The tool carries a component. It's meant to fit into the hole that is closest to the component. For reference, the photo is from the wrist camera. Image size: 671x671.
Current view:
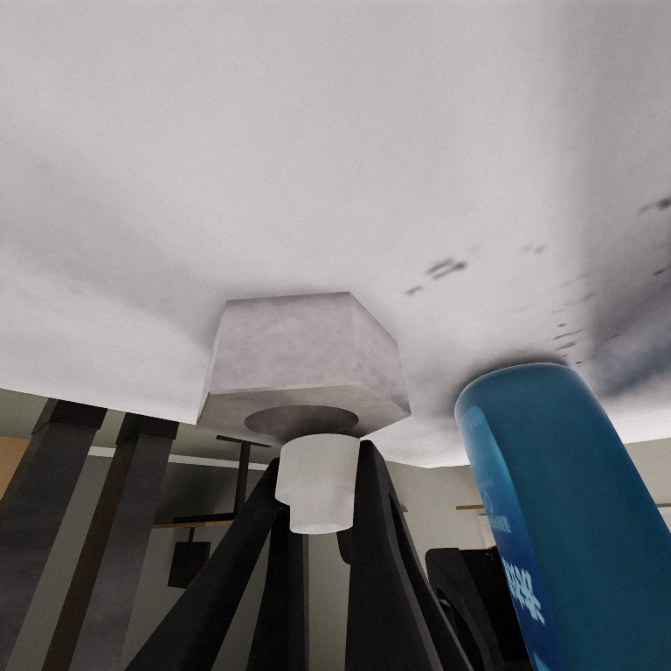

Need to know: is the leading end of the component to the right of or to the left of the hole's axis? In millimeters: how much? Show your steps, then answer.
Leading end at (326, 452), hole at (302, 423)
Gap along the axis ≈ 4.7 mm
Pushed straight in, it lands at (325, 438)
Its miss has a component of 22.8 px to the right
Scale that way ≈ 3.05 px/mm
Offset = 22.8 / 3.05 = 7.5 mm
Answer: right, 7.5 mm
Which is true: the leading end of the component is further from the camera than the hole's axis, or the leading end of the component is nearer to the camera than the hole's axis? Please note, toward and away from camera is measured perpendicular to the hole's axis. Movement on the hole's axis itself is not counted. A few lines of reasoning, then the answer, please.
Leading end at (326, 452), hole at (302, 423)
Gap along the axis ≈ 4.7 mm
Pushed straight in, it lands at (325, 438)
Its miss has a component of 16.2 px further from the camera
Scale that way ≈ 0.75 px/mm
Offset = 16.2 / 0.75 = 21.6 mm
Answer: further
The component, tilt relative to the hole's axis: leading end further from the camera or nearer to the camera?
further
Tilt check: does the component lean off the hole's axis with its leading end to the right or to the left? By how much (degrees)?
right, 2°
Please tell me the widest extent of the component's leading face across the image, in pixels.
90 px
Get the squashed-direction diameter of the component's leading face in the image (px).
34 px
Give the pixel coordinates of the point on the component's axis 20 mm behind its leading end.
(326, 519)
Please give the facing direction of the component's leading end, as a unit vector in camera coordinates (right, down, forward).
[-0.02, -0.73, 0.68]
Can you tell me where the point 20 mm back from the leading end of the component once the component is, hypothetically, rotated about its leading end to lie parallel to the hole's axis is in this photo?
(328, 520)
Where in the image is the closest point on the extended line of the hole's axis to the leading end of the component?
(302, 440)
